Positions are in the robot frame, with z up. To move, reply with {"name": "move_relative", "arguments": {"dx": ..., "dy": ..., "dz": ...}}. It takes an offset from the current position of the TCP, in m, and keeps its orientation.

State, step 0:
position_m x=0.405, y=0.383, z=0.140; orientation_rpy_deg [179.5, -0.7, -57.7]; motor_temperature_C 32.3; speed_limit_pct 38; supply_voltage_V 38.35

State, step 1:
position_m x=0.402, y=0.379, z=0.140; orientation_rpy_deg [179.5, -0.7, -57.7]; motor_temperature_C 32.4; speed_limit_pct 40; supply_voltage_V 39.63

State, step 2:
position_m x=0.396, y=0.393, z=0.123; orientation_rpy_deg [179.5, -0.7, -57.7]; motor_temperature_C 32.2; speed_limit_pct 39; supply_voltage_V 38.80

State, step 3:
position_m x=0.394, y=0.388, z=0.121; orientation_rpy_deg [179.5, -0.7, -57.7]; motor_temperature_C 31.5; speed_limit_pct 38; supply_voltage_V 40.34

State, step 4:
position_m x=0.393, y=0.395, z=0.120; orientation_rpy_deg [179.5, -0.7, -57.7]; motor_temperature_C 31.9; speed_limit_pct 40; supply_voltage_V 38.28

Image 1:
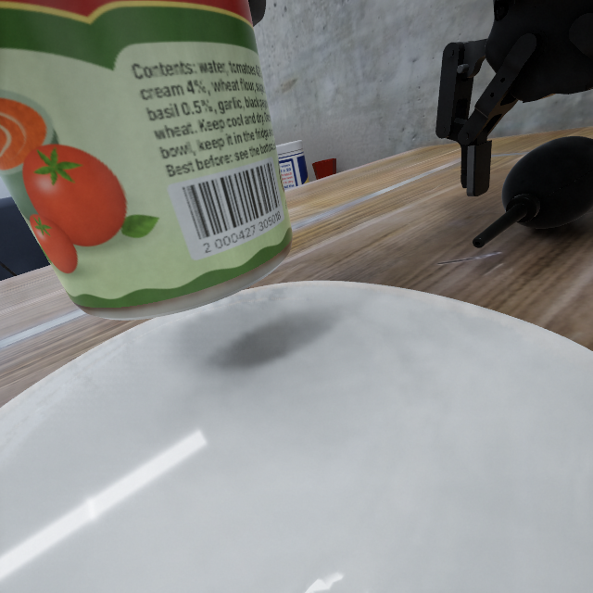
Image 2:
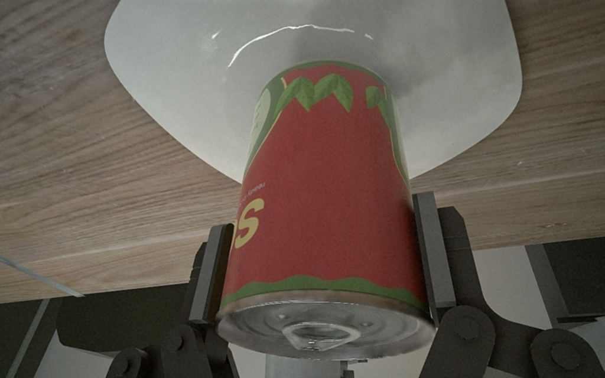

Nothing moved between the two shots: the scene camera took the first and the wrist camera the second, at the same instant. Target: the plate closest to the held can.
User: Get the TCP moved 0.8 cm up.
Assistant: {"name": "move_relative", "arguments": {"dx": 0.000, "dy": 0.000, "dz": 0.008}}
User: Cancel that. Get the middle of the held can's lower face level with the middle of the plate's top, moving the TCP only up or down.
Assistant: {"name": "move_relative", "arguments": {"dx": 0.000, "dy": 0.000, "dz": -0.029}}
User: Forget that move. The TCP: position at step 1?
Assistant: x=0.402, y=0.379, z=0.140
